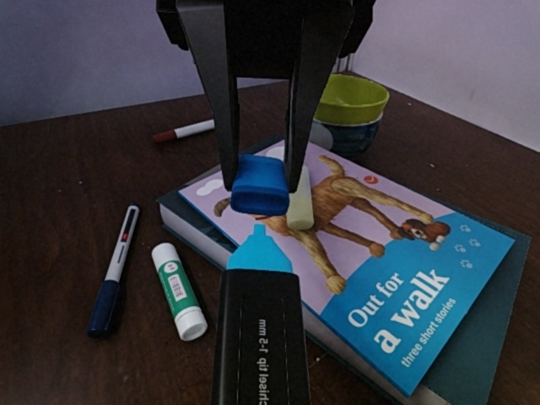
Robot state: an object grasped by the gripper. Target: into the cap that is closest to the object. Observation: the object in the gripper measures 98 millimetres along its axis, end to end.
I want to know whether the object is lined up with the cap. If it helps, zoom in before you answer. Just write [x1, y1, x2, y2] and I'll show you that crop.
[170, 140, 330, 300]
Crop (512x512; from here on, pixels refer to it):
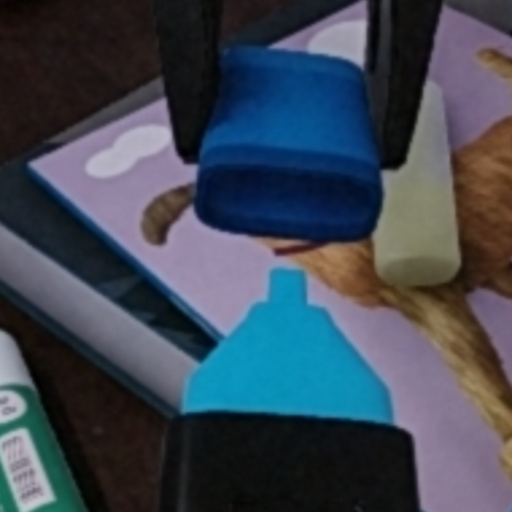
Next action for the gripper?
Tilt the object's tail end 6° to the near side, pivoting on its leading end. Shift the object 4.4 mm to the far side. Then push it straight in.
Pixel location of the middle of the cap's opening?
[288, 204]
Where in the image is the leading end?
[287, 269]
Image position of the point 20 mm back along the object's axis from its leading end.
[287, 405]
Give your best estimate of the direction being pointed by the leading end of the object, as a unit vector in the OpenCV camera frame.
[-0.03, -0.72, 0.69]
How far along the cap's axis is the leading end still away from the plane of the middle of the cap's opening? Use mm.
17.6 mm
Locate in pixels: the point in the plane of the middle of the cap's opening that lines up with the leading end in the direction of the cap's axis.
[288, 180]
